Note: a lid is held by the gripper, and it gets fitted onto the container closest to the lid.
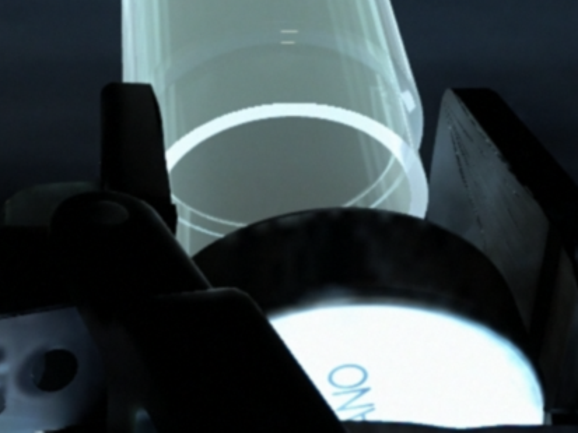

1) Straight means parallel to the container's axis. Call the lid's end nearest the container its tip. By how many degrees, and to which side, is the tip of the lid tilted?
2° to the left
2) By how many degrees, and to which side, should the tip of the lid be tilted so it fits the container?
2° to the right
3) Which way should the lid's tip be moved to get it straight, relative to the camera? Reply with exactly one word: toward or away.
toward
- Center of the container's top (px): [282, 209]
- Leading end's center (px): [325, 339]
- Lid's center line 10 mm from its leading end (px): [340, 407]
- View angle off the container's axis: 46 degrees
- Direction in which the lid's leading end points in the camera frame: [0.03, -0.57, 0.82]
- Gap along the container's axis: 22 mm
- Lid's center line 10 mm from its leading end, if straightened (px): [337, 410]
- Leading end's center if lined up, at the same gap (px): [301, 341]
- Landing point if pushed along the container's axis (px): [303, 207]
